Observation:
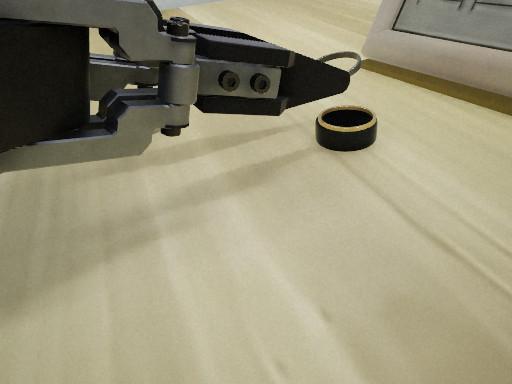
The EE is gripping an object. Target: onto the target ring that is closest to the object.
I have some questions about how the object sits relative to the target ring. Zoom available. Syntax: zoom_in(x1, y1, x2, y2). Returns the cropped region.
zoom_in(260, 20, 410, 170)
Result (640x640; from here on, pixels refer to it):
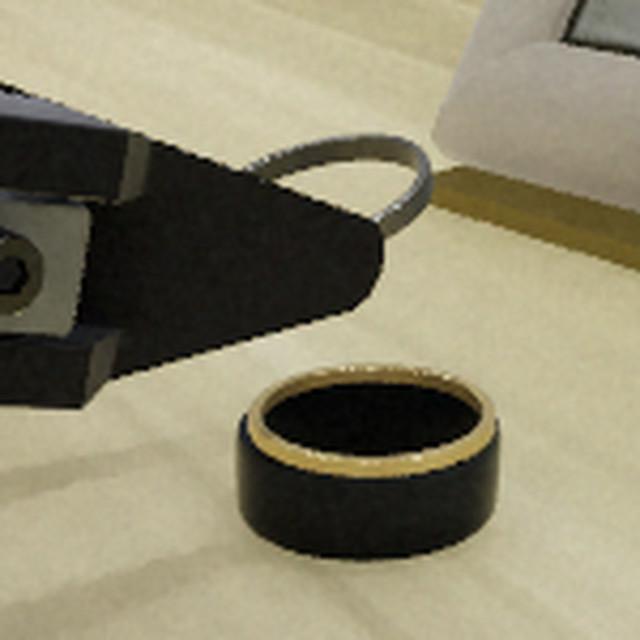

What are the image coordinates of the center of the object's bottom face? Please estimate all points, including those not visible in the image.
[315, 214]

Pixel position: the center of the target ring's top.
[371, 407]

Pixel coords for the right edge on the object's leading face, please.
[435, 186]

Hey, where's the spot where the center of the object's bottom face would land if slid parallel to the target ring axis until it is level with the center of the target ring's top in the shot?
[315, 362]

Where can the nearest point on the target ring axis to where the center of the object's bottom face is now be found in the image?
[373, 251]

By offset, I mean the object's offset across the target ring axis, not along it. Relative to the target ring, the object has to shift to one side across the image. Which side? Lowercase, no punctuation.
right

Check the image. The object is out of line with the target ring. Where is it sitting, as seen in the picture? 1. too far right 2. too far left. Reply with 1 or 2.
2

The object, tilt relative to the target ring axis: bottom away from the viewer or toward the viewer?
away

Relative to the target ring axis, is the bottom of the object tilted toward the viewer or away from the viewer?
away

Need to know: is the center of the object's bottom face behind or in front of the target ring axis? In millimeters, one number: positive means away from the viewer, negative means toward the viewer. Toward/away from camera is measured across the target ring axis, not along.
+10.7

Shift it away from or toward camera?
Toward

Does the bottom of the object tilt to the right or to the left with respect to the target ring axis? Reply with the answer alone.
right

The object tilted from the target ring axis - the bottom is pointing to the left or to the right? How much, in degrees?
12° right
